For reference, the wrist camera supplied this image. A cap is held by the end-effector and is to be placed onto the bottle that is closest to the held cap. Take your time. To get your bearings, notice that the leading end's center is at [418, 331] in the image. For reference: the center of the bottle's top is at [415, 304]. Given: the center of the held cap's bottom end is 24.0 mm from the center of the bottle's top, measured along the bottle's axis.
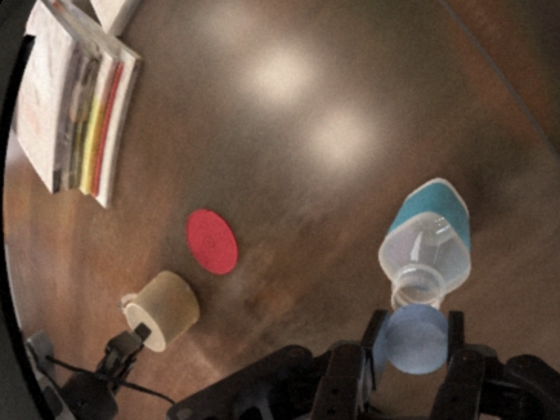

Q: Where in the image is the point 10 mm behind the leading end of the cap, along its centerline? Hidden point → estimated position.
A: [417, 341]
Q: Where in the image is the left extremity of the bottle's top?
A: [391, 299]
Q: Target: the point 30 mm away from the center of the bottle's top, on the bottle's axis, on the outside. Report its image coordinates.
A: [407, 339]
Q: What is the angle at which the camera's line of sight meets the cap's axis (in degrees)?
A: 28
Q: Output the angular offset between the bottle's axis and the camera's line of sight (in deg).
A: 36
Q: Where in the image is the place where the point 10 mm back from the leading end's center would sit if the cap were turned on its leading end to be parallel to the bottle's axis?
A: [416, 345]
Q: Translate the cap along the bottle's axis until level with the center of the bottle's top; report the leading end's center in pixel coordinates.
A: [423, 304]
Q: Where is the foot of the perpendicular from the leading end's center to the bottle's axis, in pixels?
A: [409, 332]
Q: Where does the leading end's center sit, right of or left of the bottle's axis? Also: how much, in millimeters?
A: 4.6 mm right
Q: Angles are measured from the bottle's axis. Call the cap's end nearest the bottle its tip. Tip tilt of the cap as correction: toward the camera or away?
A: As correction, the tip should be tilted 12° toward the camera.
